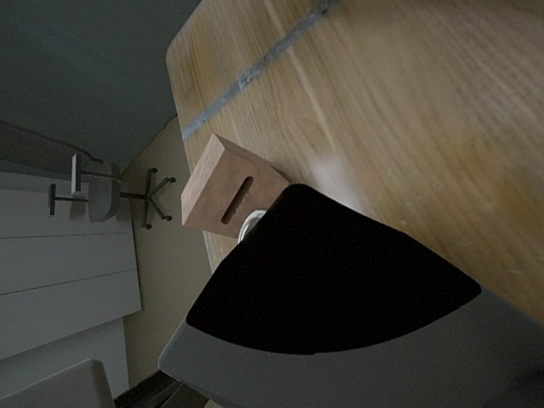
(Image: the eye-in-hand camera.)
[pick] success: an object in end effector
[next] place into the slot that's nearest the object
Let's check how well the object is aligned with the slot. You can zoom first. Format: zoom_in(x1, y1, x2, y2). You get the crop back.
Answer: zoom_in(200, 140, 310, 250)
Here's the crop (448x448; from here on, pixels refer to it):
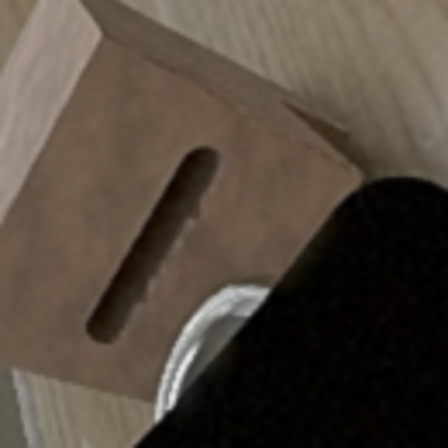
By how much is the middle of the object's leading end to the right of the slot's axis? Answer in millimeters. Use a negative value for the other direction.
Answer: 0.4
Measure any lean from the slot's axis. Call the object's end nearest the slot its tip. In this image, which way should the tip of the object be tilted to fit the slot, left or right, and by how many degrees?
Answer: Right, 3.2 degrees
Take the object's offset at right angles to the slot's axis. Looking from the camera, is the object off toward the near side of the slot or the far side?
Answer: Far side
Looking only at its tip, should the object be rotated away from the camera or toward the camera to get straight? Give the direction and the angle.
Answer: Away from the camera, 7.5°
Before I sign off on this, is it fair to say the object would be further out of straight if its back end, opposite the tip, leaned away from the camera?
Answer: Yes
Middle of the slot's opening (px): (154, 249)
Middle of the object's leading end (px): (196, 325)
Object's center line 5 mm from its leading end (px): (208, 344)
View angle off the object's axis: 46.7°
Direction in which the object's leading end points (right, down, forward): [-0.47, -0.56, 0.68]
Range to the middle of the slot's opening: 14.2 cm
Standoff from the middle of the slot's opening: 19.3 mm
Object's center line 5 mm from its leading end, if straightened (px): (205, 342)
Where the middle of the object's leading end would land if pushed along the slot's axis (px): (165, 266)
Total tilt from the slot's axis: 8.1°
